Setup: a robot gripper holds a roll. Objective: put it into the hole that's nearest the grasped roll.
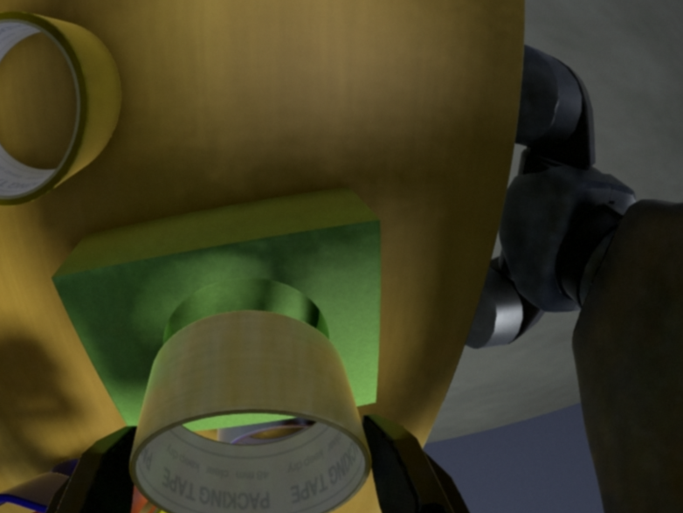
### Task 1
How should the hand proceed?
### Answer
Shift the roll 7.1 mm farther from the camera. Then guide it straight in.

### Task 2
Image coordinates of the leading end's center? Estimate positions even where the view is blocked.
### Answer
(248, 390)

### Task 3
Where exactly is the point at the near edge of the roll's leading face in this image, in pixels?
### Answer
(244, 309)

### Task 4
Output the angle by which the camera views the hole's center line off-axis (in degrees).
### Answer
40

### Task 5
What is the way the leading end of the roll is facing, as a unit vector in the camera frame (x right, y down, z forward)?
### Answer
[-0.04, -0.50, 0.87]

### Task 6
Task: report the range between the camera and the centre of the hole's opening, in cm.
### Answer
19.0 cm

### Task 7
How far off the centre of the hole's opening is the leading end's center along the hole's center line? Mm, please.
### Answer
33.9 mm

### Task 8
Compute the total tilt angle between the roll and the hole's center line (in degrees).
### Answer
1
